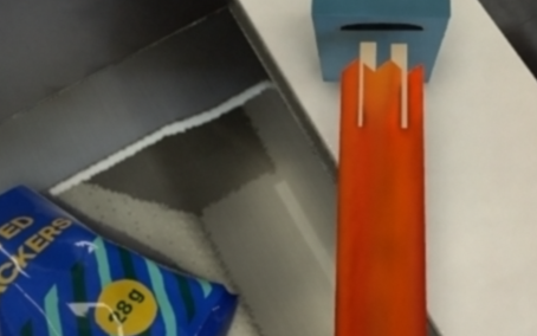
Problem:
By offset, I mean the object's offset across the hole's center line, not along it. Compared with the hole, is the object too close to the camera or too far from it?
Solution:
Too far
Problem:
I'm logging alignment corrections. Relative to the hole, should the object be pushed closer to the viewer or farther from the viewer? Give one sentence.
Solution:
It should be pushed closer to the viewer.
